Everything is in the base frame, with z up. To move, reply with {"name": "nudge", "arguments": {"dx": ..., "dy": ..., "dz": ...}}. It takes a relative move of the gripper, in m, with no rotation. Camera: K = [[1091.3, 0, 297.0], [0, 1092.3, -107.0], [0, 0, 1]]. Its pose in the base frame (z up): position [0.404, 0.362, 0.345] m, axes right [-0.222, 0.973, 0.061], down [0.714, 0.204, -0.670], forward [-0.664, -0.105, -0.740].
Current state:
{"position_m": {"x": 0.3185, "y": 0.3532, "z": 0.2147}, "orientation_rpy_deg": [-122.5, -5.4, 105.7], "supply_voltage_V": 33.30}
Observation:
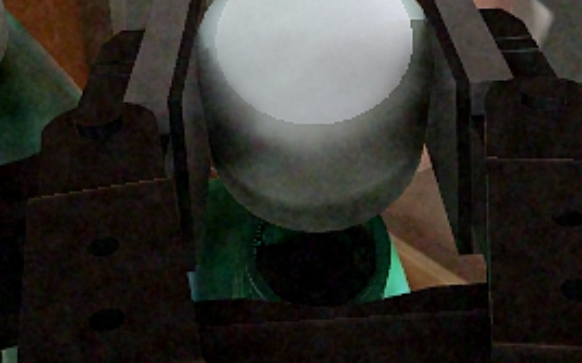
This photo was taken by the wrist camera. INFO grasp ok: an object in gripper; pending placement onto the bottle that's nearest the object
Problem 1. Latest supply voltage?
33.30 V
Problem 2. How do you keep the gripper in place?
{"name": "nudge", "arguments": {"dx": 0.0000, "dy": 0.0000, "dz": 0.0000}}
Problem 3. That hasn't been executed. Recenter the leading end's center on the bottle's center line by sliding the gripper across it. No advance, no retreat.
{"name": "nudge", "arguments": {"dx": 0.0117, "dy": 0.0034, "dz": 0.0000}}
